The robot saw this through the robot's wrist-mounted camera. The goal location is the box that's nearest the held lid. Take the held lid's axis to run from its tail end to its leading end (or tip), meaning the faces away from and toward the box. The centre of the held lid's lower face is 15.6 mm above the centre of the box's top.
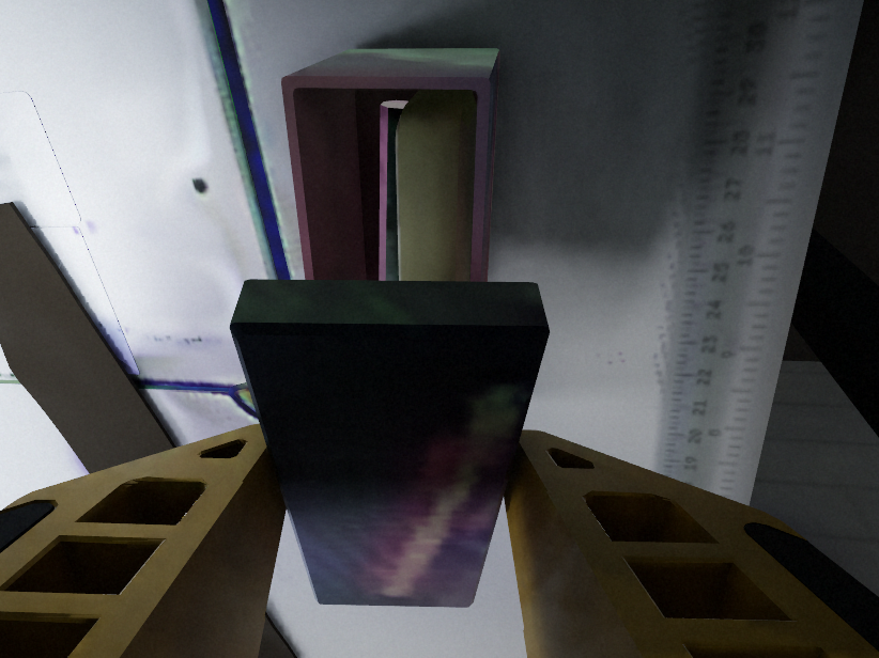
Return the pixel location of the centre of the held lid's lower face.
[393, 471]
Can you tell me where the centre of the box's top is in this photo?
[392, 330]
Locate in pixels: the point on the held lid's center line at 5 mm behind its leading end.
[392, 499]
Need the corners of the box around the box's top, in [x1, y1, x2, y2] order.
[283, 80, 490, 507]
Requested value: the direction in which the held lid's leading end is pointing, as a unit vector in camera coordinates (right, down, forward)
[0.02, -0.65, 0.76]
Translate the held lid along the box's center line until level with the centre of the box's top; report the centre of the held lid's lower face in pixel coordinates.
[409, 410]
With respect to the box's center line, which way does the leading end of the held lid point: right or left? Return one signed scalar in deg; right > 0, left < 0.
-14
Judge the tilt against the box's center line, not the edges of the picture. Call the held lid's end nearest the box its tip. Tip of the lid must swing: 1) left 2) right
2
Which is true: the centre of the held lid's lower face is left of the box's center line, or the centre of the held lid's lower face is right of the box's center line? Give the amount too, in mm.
Right, 8.0 mm
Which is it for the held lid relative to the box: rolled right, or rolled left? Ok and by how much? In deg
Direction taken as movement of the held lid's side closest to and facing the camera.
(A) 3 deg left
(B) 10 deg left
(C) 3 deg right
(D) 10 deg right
C
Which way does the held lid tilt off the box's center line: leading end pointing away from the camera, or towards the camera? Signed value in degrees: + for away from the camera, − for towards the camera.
-11
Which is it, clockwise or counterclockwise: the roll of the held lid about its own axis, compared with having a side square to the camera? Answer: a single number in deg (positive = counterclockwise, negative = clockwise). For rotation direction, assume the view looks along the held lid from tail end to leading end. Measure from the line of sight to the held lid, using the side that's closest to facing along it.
1
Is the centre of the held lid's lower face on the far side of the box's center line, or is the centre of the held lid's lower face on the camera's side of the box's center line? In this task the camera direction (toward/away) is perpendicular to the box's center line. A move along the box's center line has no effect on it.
Far side
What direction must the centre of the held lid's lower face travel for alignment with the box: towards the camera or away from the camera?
Towards
